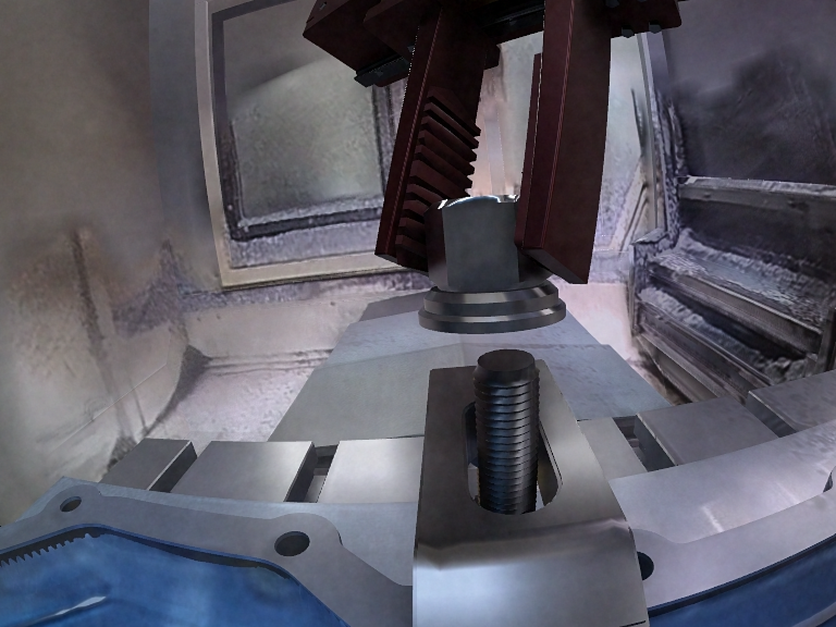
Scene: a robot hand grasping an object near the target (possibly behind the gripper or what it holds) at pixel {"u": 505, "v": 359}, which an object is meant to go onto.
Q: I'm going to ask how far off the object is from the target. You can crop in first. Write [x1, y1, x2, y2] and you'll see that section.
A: [350, 160, 620, 430]
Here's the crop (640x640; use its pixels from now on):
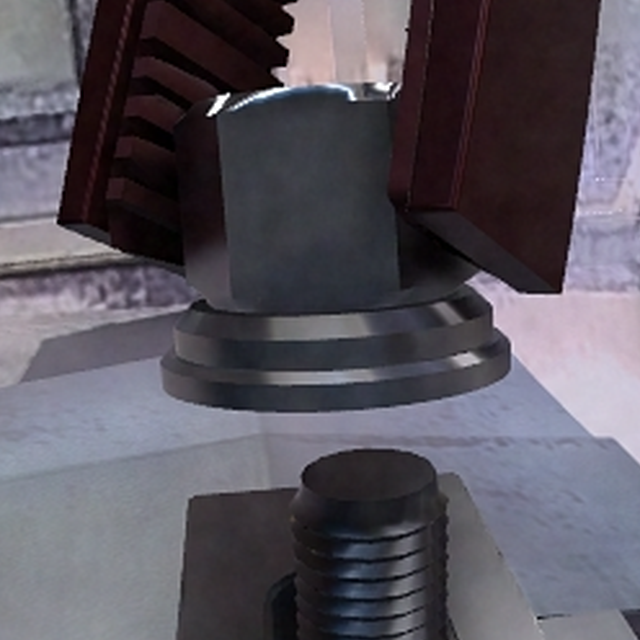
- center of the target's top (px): (368, 472)
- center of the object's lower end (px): (336, 371)
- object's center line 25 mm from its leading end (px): (317, 95)
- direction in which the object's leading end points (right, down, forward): [0.09, 0.98, 0.17]
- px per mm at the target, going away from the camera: 4.3
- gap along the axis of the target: 9.2 mm
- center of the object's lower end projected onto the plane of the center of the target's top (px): (341, 463)
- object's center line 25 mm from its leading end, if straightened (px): (315, 95)
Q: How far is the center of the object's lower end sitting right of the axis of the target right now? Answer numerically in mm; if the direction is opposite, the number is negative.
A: -2.5
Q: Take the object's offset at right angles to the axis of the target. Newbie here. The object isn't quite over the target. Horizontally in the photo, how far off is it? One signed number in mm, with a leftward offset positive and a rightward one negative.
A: +2.5 mm
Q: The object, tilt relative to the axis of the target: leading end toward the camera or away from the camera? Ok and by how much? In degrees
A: toward, 6 degrees
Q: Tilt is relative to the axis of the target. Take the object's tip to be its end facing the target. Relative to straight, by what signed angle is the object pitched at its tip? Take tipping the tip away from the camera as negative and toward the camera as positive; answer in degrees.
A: +6°
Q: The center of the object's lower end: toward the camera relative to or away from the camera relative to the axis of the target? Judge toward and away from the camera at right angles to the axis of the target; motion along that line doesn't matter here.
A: away
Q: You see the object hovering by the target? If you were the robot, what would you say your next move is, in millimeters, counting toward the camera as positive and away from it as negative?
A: +2.5 mm
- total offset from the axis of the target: 3.5 mm
